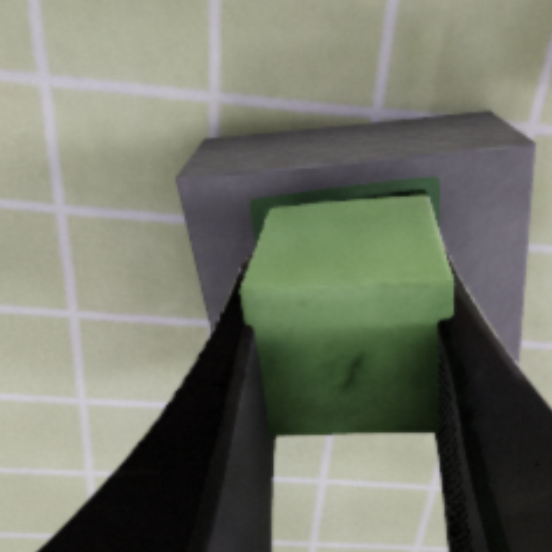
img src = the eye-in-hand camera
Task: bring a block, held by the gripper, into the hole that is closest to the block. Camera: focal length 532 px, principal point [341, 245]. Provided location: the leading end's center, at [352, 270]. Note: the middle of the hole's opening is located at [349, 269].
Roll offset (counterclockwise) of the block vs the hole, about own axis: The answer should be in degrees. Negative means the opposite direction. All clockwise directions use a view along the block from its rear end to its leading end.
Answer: -1
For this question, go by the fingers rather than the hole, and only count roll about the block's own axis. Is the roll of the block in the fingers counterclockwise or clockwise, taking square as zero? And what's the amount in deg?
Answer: clockwise, 1 degree
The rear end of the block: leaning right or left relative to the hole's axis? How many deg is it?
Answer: left, 4 degrees
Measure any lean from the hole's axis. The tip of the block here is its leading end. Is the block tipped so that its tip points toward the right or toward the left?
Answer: Its tip points toward the right.
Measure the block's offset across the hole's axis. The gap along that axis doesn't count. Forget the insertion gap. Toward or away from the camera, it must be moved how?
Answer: Away from the camera
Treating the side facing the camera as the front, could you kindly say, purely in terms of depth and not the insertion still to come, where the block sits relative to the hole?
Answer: In front of it
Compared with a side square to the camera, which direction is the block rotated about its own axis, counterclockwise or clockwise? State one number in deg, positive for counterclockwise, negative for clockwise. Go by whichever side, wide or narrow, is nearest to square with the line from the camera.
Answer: +3
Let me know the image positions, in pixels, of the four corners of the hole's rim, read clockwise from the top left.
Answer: [259, 205], [427, 188], [429, 326], [281, 340]
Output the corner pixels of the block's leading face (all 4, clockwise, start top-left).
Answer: [266, 203], [429, 195], [428, 329], [284, 335]
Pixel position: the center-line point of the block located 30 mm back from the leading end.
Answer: [351, 348]
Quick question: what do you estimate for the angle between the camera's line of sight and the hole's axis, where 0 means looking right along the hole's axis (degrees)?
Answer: 29 degrees
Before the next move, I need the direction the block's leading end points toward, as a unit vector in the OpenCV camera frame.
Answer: [0.02, -0.43, 0.90]
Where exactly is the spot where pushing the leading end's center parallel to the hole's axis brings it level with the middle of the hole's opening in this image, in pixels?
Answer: [349, 247]
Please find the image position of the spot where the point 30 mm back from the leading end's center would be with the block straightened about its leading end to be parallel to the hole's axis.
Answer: [362, 349]
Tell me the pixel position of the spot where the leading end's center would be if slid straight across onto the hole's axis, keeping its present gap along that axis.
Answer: [352, 293]
